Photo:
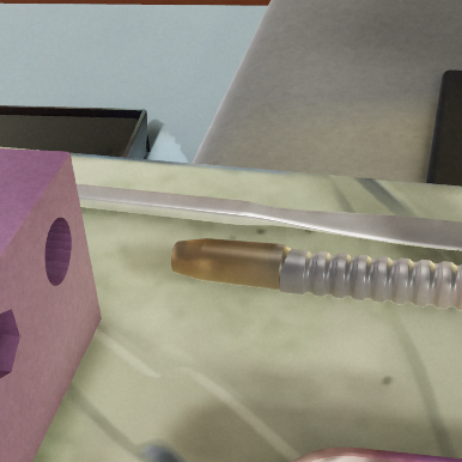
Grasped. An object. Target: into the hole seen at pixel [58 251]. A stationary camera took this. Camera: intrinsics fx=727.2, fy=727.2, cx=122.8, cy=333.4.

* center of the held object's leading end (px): (174, 256)
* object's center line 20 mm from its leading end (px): (285, 266)
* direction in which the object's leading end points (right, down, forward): [-0.94, -0.12, 0.31]
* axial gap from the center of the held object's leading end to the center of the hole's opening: 18.4 mm
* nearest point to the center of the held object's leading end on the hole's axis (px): (158, 261)
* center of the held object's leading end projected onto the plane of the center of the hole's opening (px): (80, 248)
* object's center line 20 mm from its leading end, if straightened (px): (285, 266)
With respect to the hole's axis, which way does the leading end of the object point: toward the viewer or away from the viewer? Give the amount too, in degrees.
1° away
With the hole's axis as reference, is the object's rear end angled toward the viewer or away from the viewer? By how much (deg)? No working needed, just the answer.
1° toward
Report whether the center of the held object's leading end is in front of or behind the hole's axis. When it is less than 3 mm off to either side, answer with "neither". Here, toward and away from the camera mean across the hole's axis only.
behind
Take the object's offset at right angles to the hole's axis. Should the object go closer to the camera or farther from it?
Closer
